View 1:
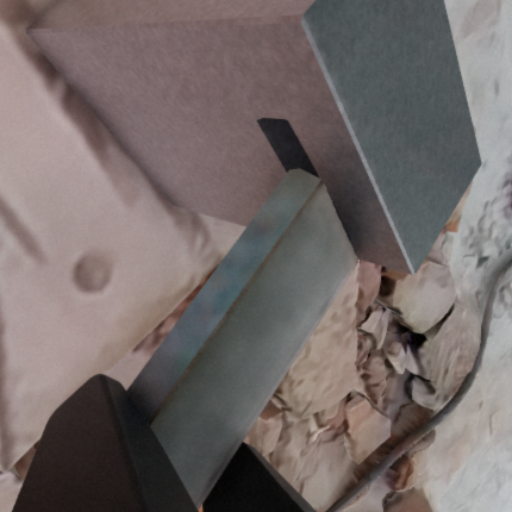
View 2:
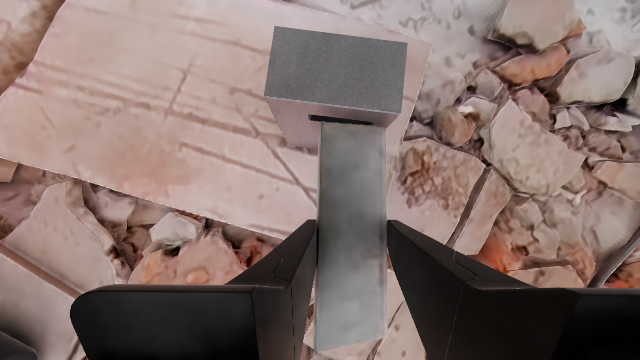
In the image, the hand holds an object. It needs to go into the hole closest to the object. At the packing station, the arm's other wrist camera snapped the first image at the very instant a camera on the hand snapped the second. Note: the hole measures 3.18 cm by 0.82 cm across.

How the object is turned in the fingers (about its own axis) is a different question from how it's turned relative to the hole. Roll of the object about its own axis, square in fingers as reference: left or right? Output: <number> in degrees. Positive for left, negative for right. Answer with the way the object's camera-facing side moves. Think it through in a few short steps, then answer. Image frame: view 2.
Across its leading end, its midline runs from (319, 122) to (382, 127)
Square in the fingers, that would run from (318, 124) to (386, 125)
So it's rolled about 15° right
Answer: -15
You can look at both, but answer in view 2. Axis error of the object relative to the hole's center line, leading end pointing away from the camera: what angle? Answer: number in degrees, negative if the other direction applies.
-6
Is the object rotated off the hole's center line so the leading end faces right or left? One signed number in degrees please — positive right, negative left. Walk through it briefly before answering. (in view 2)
Leading end at (352, 124)
50 mm back along its center line: (351, 235)
If it were straight, that would be at (339, 236)
The difference has a component of 12.2 px right
At about 2.28 px/mm, that's 12.2 / 2.28 = 5.4 mm
Its back end leans asin(5.4 / 50) = 6° that way, so its leading end points left
Answer: -6
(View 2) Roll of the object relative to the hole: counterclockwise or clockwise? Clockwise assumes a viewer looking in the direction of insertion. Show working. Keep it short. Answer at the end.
Across its leading end, its midline runs from (319, 122) to (382, 127)
Matched to the hole, that would run from (318, 124) to (385, 125)
So it's rolled about 14° clockwise
Answer: clockwise
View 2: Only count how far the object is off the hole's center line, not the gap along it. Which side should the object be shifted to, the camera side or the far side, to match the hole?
The far side, 4.4 mm.
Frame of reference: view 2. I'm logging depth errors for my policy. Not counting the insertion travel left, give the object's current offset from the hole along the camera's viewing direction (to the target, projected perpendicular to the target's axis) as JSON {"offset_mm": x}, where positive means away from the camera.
{"offset_mm": -4.4}
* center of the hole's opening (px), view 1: (307, 184)
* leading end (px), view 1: (329, 217)
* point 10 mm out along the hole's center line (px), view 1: (278, 224)
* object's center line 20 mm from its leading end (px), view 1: (268, 306)
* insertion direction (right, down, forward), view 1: [0.54, -0.77, 0.34]
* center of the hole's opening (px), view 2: (341, 121)
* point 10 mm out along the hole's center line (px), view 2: (338, 141)
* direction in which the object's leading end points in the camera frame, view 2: [0.01, -1.00, 0.00]
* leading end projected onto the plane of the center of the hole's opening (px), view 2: (352, 118)
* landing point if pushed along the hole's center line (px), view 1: (337, 205)
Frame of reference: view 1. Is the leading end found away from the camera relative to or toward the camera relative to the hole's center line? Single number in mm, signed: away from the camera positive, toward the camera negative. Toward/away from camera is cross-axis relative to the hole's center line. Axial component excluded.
0.0
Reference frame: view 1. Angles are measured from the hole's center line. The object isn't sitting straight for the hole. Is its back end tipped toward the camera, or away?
Away
